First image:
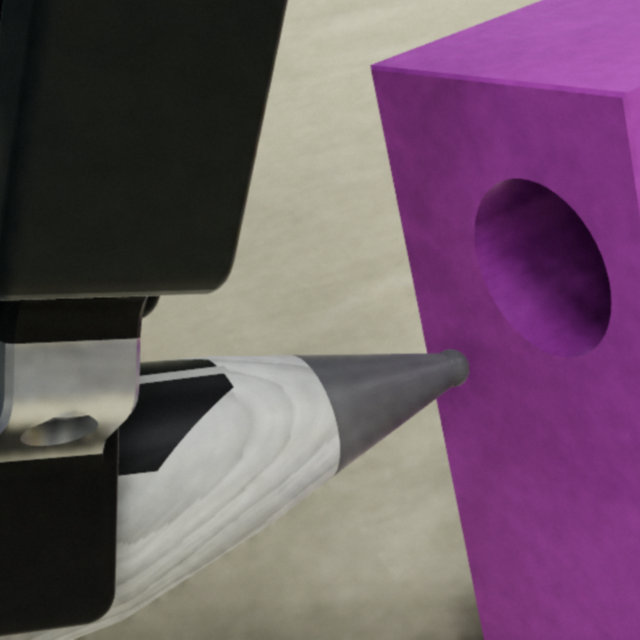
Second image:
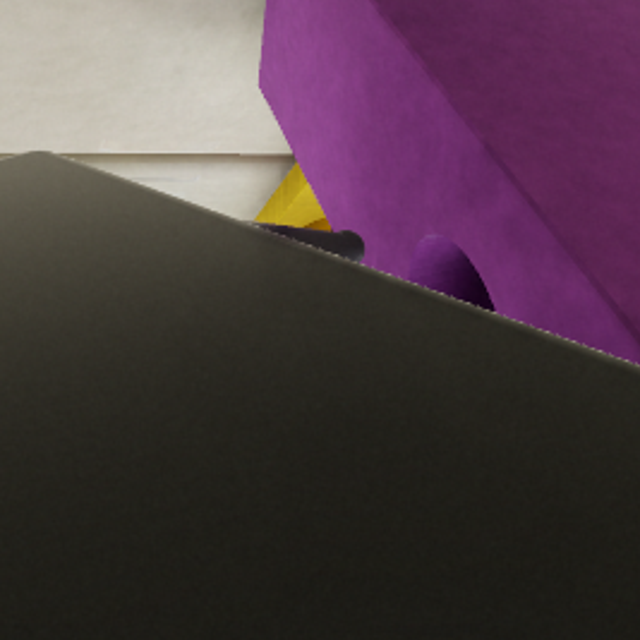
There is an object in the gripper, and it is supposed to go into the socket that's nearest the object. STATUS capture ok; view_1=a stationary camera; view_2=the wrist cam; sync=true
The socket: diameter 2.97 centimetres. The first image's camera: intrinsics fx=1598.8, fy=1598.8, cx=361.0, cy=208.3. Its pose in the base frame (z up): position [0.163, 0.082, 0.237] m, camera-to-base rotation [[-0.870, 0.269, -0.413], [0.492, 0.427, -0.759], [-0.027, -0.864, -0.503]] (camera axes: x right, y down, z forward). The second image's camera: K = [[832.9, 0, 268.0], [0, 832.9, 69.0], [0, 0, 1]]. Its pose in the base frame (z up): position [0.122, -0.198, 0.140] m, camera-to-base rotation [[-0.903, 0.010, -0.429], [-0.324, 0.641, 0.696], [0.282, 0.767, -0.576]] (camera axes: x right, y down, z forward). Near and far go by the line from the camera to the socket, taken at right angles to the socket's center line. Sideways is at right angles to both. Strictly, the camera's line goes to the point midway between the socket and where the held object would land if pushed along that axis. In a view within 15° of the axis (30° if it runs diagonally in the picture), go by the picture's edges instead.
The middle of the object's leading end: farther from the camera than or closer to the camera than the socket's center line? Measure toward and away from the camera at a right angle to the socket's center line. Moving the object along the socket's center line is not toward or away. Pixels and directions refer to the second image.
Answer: Farther

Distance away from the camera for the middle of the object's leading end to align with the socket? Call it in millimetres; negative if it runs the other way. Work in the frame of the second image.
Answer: -1.0

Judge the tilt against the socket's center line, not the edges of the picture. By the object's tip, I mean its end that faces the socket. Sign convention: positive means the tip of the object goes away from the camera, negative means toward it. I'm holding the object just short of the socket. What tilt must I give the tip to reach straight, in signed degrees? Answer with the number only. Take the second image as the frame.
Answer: -9

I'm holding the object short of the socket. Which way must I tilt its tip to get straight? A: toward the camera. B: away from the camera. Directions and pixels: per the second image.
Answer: A
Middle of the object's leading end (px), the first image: (466, 363)
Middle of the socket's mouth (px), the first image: (540, 269)
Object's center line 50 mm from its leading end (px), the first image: (179, 461)
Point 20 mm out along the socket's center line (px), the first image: (444, 317)
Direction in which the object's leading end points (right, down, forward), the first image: [0.85, -0.24, 0.47]
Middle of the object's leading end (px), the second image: (362, 245)
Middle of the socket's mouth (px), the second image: (452, 327)
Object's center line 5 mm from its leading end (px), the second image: (335, 250)
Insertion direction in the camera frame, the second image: [0.95, -0.12, 0.30]
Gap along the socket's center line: 11.4 mm
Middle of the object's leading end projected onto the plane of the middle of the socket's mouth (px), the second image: (424, 233)
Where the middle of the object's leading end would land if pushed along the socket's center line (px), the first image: (518, 335)
